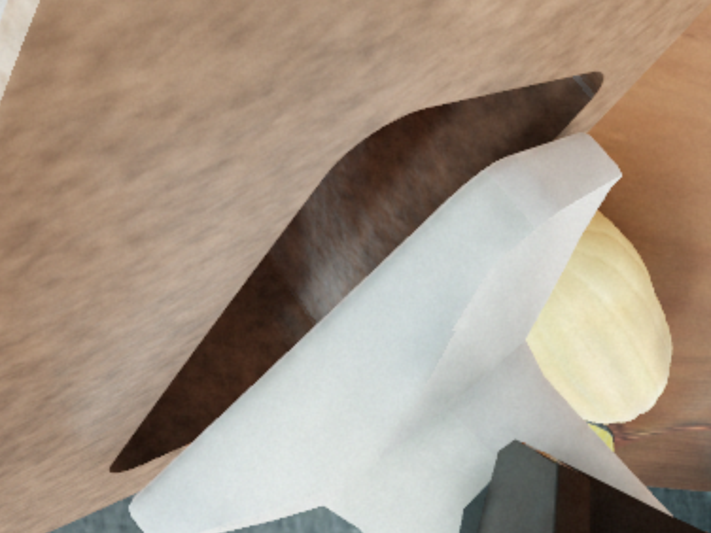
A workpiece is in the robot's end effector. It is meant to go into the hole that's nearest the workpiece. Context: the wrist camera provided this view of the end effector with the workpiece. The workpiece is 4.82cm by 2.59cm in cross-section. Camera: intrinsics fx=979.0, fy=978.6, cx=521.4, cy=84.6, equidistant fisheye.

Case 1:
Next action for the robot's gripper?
Tilt the workpiece's rear end 4° left and 5° closer to the camera, pivoting on its leading end. Twist it 14° counterclockwise, as seen from its rear end. Then push it straight in.

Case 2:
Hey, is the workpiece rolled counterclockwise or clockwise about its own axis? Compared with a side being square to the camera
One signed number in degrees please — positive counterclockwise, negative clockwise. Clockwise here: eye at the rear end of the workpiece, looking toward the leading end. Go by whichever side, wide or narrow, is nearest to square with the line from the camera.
33
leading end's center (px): (347, 327)
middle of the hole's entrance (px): (336, 296)
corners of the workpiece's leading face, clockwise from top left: (107, 519), (489, 155), (594, 122), (267, 423)
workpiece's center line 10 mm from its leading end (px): (424, 420)
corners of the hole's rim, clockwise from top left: (367, 120), (624, 64), (322, 382), (96, 484)
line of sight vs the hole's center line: 76°
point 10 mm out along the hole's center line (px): (405, 393)
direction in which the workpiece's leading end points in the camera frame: [-0.65, -0.74, 0.19]
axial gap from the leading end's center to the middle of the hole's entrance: 3 mm
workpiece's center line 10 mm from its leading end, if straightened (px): (417, 425)
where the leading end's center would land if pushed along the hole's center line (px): (329, 301)
